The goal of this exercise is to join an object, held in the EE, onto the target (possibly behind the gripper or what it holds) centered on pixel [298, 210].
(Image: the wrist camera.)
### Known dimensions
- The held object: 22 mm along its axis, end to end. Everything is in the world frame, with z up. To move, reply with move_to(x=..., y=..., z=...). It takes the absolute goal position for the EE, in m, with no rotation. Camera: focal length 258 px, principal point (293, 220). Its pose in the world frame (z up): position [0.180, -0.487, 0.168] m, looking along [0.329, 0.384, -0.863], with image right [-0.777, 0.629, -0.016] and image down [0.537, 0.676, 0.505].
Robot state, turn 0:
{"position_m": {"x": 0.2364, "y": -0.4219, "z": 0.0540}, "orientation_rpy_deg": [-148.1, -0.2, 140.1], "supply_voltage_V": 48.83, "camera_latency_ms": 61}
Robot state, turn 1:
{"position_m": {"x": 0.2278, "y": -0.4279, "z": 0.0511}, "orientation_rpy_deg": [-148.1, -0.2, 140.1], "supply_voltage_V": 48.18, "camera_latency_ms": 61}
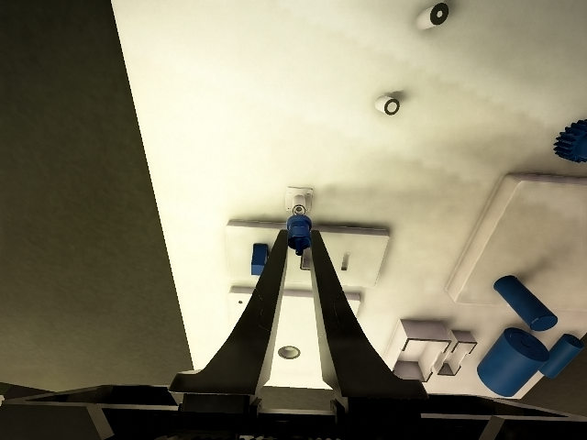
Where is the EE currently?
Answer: {"x": 0.2278, "y": -0.4279, "z": 0.0511}
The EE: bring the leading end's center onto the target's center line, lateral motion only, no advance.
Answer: move_to(x=0.2292, y=-0.4262, z=0.0511)
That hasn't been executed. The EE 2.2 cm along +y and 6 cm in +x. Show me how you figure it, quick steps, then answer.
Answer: Now at {"x": 0.2278, "y": -0.4279, "z": 0.0511}
Move by {"x": 0.0600, "y": 0.0220, "z": 0.0000}
x: 0.2278 + 0.0600 = 0.2878
y: -0.4279 + 0.0220 = -0.4059
z: 0.0511 + 0.0000 = 0.0511
So: move_to(x=0.2878, y=-0.4059, z=0.0511)
